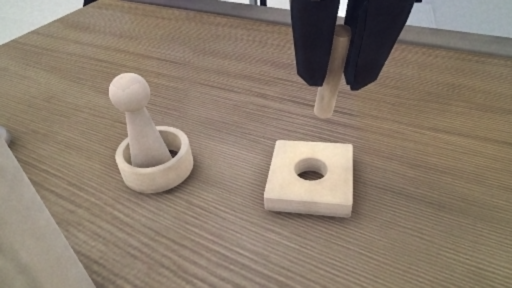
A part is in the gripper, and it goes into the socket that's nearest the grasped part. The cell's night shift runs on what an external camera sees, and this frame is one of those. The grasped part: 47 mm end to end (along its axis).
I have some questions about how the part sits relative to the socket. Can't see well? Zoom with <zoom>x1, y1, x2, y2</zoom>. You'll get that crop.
<zoom>230, 40, 410, 220</zoom>
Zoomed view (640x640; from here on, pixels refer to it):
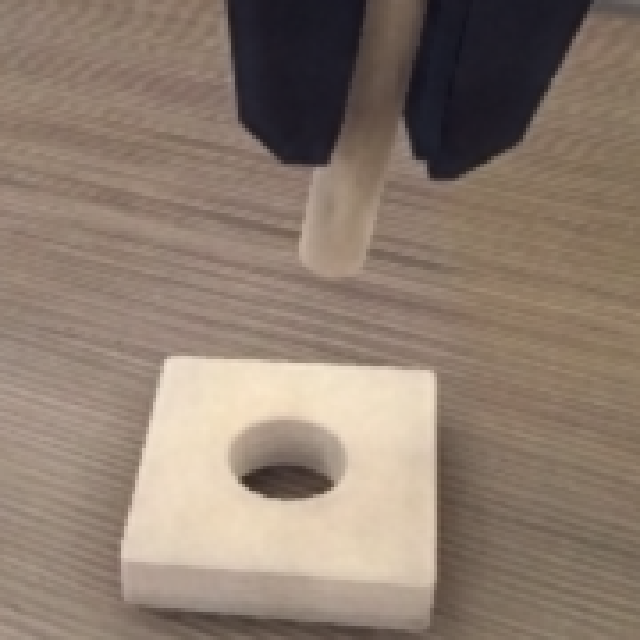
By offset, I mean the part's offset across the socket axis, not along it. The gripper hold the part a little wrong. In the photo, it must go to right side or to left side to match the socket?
Left side
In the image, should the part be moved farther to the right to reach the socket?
No
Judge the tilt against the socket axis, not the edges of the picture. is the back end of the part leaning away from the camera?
no
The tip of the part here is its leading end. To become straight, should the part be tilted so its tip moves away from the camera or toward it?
It should be tilted so its tip moves toward the camera.
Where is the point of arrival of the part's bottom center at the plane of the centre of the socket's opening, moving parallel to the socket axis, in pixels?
(321, 432)
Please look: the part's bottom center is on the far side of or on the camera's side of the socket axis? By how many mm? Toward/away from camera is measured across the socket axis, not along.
Far side, 5.5 mm
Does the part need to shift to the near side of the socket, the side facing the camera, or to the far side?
near
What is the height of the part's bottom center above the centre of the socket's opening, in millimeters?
32.2 mm
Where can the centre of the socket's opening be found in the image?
(287, 455)
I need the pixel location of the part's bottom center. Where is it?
(330, 257)
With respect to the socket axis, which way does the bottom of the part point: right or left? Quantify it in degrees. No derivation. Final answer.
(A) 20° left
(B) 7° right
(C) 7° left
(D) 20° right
C
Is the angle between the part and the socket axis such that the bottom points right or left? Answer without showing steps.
Left
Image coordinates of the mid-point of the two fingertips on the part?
(362, 121)
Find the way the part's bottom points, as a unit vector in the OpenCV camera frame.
[-0.02, 0.62, 0.78]
